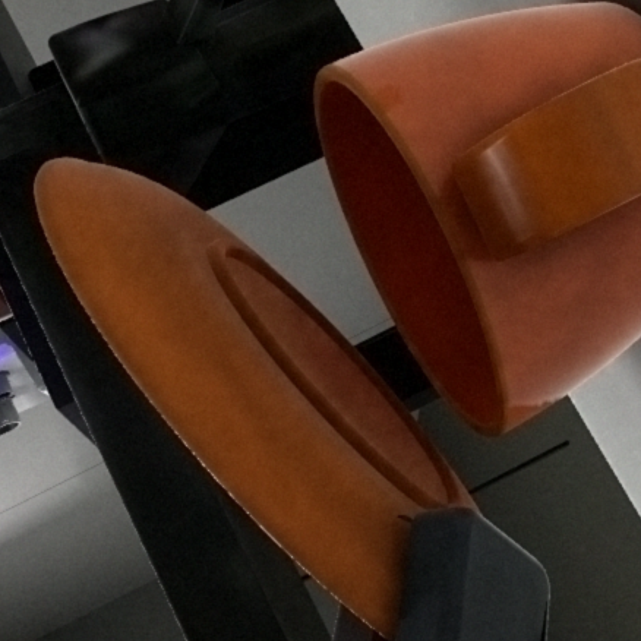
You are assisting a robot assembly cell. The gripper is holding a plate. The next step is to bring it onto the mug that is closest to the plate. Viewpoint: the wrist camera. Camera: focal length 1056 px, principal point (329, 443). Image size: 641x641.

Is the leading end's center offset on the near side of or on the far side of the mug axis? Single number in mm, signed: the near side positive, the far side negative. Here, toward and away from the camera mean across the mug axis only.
3
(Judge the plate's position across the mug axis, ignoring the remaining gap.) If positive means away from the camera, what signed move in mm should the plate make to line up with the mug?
+3 mm
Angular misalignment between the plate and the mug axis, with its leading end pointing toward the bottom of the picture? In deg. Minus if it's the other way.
-16.1
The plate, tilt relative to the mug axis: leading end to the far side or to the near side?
Near side
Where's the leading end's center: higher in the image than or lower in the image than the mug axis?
Lower
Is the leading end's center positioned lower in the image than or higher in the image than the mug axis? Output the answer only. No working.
Lower
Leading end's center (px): (345, 372)
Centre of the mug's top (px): (402, 261)
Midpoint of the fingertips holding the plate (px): (455, 544)
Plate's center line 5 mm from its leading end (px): (320, 395)
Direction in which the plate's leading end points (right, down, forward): [0.73, -0.65, -0.21]
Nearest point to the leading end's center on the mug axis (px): (310, 306)
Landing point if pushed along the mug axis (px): (438, 326)
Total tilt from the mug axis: 22.2°
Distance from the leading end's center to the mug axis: 11 mm
